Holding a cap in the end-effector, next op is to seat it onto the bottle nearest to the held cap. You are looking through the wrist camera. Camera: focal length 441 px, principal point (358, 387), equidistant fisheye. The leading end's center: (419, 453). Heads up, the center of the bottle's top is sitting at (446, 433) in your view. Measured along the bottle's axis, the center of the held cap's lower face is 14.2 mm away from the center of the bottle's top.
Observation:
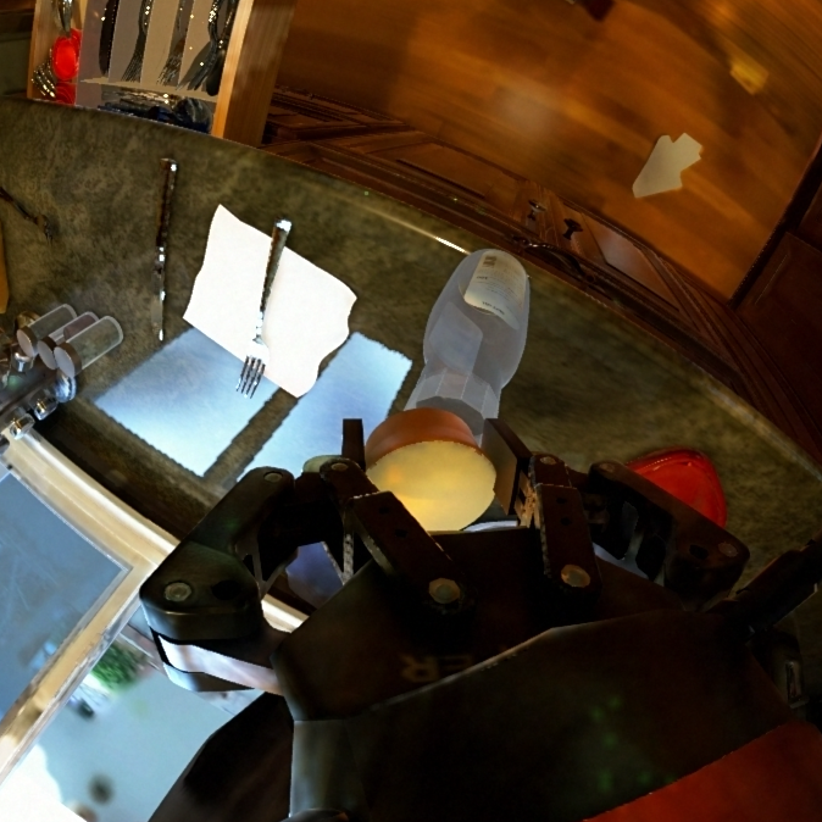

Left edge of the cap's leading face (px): (364, 446)
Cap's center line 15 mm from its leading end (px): (424, 479)
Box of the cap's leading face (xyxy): [363, 407, 474, 492]
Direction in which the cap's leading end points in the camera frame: [-0.02, -0.53, 0.85]
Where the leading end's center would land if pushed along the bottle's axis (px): (428, 431)
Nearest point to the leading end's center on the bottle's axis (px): (438, 455)
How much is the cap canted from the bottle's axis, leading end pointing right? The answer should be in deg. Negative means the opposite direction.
-21.6
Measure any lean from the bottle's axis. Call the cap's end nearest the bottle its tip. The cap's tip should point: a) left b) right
b
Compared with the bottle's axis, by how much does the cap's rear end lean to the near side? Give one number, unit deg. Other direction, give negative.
6.7
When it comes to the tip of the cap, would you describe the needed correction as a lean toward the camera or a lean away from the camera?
Toward
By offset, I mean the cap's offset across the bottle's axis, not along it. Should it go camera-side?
Yes.
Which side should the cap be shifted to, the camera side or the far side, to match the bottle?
The camera side, 2.6 mm.
